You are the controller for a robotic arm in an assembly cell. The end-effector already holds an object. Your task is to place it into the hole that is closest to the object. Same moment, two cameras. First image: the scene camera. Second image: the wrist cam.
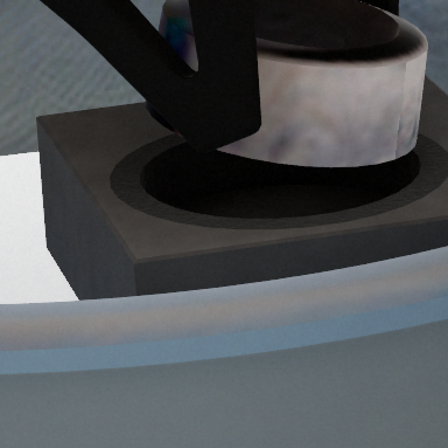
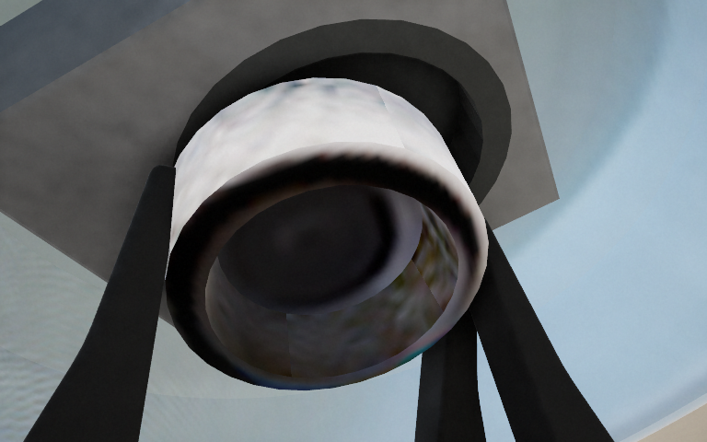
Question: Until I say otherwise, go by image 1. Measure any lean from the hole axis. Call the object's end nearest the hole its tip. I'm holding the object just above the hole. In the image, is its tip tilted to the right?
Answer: No
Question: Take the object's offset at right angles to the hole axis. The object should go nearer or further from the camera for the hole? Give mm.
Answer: Nearer, 8.5 mm.
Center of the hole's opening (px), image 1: (279, 170)
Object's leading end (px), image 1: (280, 118)
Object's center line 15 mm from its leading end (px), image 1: (291, 48)
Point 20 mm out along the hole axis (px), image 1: (274, 74)
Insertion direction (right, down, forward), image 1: [0.08, 0.93, 0.36]
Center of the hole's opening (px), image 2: (349, 176)
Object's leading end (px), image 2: (315, 215)
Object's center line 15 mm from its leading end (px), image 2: (329, 265)
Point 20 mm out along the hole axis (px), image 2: (375, 251)
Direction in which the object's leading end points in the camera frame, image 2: [-0.20, -0.59, 0.79]
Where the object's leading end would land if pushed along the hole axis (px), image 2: (308, 186)
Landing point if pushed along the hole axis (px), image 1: (282, 156)
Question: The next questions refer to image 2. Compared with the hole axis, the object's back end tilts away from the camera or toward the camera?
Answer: Toward
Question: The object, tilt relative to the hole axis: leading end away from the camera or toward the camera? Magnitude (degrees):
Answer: 11 degrees away
